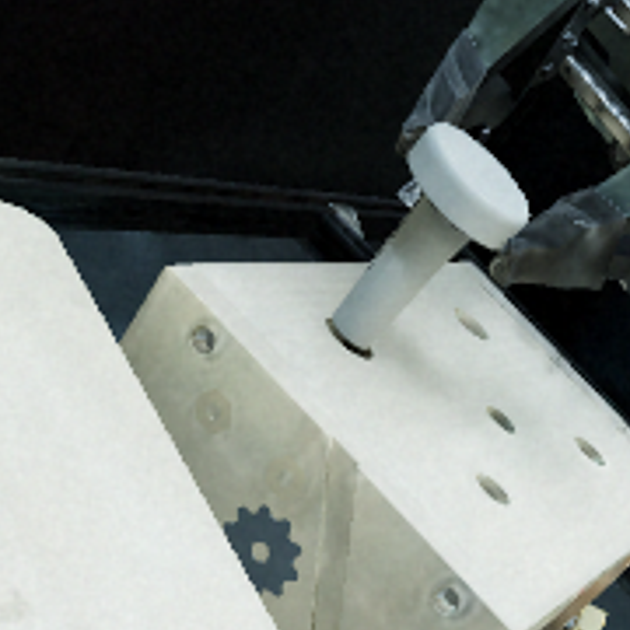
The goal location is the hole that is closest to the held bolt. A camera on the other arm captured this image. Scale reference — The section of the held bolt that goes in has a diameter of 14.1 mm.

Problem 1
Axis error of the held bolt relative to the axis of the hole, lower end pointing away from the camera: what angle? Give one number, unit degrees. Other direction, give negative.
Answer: 4.2

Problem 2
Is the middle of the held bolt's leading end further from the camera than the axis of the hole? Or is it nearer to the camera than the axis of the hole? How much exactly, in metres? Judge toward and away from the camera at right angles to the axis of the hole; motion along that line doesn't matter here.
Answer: Hard to tell from this view: probably between 0.0070 m nearer and 0.0060 m further. A closer look or another angle would help.

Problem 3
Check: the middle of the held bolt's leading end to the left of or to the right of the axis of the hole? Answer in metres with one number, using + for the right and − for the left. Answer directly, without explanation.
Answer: -0.0009
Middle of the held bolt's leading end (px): (351, 330)
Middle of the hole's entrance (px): (349, 338)
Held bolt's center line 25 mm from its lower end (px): (407, 262)
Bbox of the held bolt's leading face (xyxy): [331, 312, 370, 349]
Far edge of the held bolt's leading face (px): (357, 323)
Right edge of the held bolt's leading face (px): (369, 347)
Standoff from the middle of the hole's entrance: 0.0026 m
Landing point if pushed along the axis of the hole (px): (345, 338)
